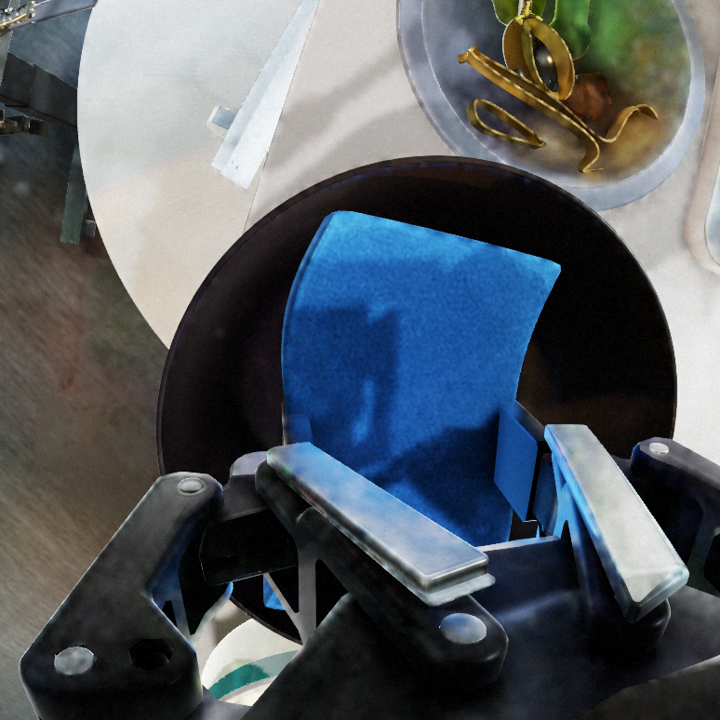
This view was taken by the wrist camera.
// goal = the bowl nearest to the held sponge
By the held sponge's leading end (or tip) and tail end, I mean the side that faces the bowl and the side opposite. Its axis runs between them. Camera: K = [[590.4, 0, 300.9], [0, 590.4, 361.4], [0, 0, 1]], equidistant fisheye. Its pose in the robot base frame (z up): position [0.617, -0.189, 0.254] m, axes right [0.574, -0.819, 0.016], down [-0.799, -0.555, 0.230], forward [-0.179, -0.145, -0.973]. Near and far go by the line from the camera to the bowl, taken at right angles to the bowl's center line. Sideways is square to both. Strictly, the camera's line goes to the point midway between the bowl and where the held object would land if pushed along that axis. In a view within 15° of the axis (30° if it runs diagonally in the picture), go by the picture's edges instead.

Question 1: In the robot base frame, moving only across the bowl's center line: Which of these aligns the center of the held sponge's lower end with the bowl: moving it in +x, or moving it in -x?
+x
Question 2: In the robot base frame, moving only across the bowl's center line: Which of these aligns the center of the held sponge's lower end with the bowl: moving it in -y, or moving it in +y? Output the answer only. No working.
-y
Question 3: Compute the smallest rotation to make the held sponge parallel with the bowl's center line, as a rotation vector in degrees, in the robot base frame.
[-2, -3, 0]
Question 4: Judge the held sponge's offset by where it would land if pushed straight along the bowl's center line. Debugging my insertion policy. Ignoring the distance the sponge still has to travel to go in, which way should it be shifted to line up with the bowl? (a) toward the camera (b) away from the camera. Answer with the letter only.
b
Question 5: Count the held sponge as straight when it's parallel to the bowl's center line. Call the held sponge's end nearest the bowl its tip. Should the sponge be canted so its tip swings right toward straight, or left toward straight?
Right
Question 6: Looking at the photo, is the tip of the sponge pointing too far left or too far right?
It's pointing too far left.
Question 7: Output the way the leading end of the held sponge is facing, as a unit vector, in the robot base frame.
[-0.05, 0.03, -1.00]
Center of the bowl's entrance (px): (442, 449)
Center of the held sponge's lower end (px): (395, 427)
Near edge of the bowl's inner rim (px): (295, 202)
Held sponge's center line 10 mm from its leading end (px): (403, 438)
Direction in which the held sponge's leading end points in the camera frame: [-0.07, -0.21, 0.98]
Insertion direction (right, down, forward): [-0.02, -0.23, 0.97]
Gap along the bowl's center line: 3.2 mm
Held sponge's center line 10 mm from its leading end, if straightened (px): (401, 439)
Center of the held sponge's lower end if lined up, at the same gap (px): (444, 453)
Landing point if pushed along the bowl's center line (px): (393, 423)
